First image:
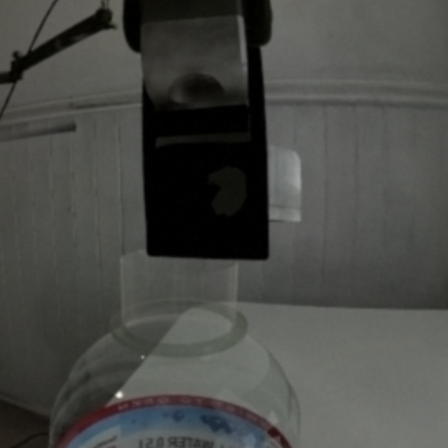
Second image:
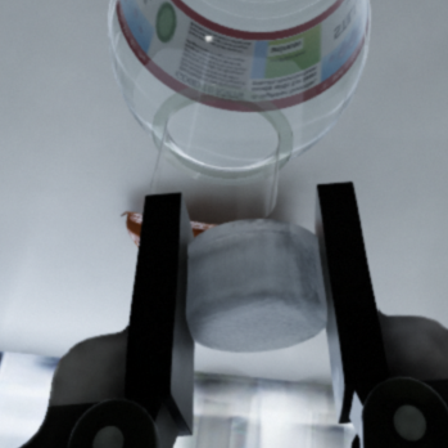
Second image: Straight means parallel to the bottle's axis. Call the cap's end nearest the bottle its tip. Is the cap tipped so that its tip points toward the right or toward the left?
Its tip points toward the left.

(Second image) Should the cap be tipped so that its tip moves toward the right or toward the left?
Its tip should move toward the right.

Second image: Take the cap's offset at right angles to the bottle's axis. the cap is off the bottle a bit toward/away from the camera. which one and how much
away, 10.1 mm

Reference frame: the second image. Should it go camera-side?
Yes.

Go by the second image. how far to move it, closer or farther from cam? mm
closer, 10.1 mm

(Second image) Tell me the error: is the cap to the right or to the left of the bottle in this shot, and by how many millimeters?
To the right, 9.2 millimeters
